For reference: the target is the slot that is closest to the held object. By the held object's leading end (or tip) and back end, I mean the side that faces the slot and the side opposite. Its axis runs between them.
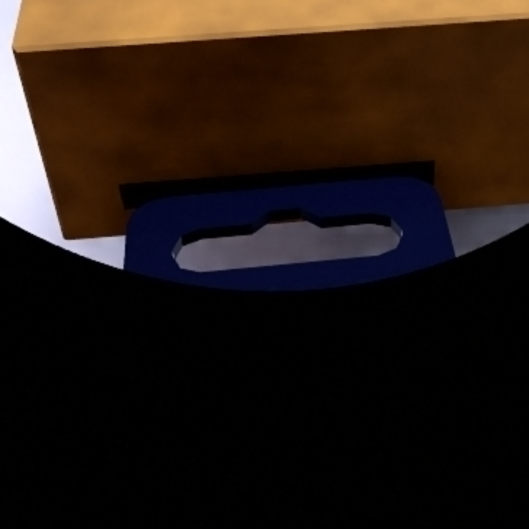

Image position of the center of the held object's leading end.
(283,191)

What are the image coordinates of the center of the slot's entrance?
(279,185)

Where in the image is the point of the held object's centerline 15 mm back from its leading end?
(290,268)

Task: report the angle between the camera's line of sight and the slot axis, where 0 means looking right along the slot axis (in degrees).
40.7°

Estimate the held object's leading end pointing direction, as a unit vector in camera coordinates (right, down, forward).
[-0.11, -0.67, 0.73]

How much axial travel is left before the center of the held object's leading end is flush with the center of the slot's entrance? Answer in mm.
5 mm

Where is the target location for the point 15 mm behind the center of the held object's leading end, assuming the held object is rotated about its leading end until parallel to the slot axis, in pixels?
(290,270)

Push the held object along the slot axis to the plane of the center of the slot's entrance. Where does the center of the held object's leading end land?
(281,165)

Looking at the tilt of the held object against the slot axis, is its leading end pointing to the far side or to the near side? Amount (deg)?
far side, 1.1°

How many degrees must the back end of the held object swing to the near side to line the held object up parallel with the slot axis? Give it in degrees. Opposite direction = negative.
-1.1

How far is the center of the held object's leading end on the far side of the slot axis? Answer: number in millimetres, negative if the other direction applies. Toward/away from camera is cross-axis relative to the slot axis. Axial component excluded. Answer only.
-3

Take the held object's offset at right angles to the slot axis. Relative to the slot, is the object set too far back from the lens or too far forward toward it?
Too far forward toward the lens, 3 mm.

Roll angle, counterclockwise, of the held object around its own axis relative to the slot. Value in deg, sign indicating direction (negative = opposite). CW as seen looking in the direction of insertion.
+0.7
